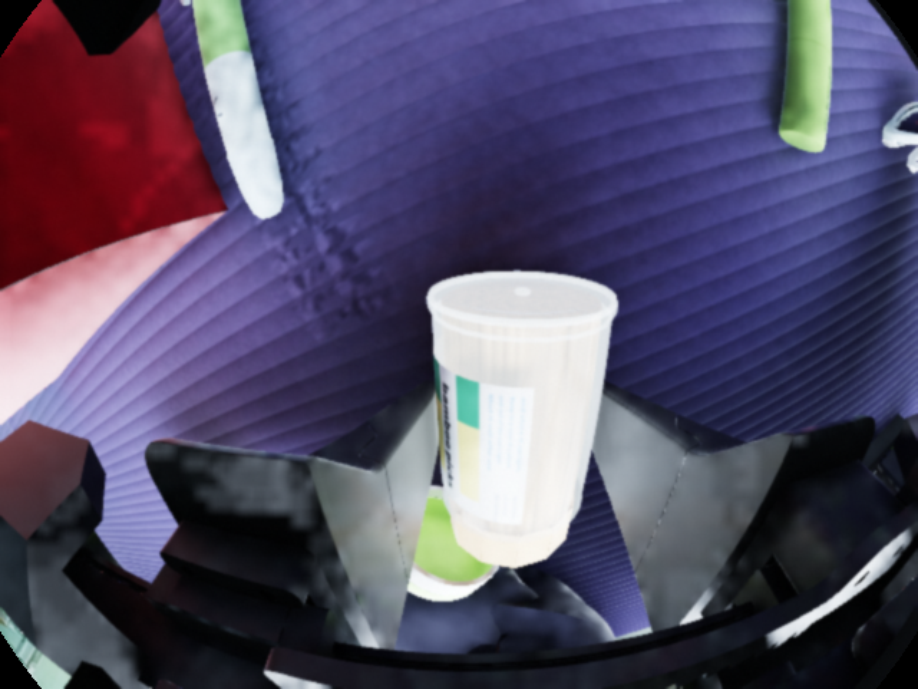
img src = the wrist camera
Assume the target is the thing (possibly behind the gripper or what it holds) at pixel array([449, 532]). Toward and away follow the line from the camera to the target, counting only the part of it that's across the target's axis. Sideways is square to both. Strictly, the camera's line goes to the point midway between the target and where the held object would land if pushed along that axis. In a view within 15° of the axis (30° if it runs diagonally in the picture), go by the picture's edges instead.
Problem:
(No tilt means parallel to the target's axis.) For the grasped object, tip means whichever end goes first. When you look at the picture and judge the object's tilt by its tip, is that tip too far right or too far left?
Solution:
The tip is too far right.

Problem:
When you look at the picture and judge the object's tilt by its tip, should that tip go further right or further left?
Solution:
The tip should go further left.

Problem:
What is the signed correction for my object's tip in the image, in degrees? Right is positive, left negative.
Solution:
-24°

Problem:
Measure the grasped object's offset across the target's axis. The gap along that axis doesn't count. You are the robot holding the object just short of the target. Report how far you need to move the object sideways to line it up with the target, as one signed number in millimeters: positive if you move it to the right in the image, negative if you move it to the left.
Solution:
-13.3 mm

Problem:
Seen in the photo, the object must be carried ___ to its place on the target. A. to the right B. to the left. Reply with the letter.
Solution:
B
